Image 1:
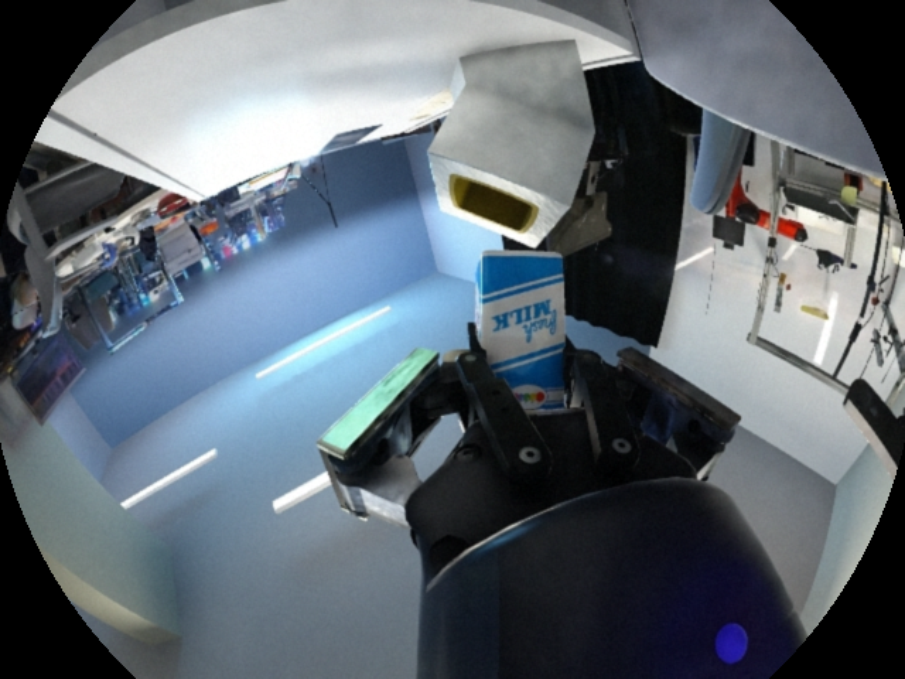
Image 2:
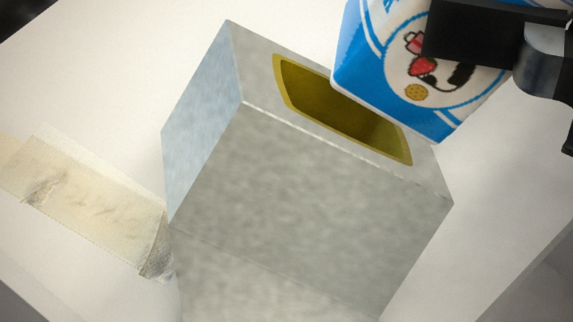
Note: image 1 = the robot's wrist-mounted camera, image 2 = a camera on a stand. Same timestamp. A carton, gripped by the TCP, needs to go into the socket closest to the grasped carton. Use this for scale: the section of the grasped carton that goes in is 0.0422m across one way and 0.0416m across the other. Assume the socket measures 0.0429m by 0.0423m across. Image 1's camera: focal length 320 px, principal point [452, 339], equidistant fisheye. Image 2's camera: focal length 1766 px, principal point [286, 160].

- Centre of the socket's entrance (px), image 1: [491, 206]
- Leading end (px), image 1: [515, 260]
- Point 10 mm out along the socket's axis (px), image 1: [484, 222]
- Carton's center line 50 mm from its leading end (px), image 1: [517, 358]
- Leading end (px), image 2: [388, 76]
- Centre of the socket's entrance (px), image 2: [341, 108]
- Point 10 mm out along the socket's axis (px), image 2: [357, 82]
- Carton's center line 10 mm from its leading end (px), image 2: [407, 57]
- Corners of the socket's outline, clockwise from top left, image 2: [276, 54], [388, 109], [409, 165], [289, 107]
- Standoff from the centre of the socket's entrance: 22.8 mm
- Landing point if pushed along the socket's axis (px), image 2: [349, 137]
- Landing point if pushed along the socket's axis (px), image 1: [530, 222]

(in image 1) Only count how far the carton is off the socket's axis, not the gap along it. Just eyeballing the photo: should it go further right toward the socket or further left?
It should go further left.

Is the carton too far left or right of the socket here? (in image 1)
right

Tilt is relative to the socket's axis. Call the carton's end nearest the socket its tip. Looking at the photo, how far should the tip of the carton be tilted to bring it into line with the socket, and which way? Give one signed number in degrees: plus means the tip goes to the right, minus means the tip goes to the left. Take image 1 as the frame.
23.0°

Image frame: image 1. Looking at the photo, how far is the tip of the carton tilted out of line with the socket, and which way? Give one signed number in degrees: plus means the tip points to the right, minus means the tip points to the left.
-23.0°

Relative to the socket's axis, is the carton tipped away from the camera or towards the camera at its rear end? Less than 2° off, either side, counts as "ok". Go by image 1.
Towards

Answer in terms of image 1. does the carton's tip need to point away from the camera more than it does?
no

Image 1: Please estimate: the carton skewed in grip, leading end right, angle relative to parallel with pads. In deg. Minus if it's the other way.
0.0

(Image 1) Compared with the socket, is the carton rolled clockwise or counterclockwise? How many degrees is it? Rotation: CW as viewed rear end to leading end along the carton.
Clockwise, 1.8°
